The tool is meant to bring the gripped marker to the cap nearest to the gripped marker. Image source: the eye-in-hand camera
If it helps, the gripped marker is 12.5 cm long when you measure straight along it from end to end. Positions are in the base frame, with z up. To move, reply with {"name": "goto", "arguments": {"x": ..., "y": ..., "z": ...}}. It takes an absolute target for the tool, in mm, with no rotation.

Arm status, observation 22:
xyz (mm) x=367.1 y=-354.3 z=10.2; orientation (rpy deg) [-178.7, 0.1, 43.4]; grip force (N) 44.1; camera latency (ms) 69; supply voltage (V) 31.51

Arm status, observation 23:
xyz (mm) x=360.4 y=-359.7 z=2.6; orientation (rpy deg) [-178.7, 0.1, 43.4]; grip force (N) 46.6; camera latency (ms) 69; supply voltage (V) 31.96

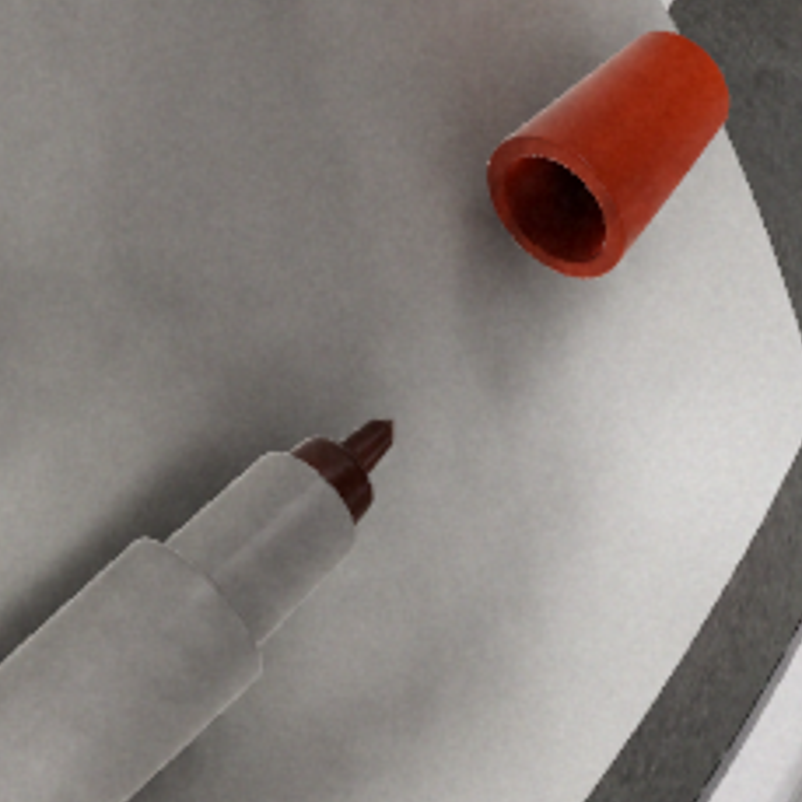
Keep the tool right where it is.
{"name": "goto", "arguments": {"x": 360.4, "y": -359.7, "z": 2.6}}

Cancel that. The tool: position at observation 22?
x=367.1 y=-354.3 z=10.2
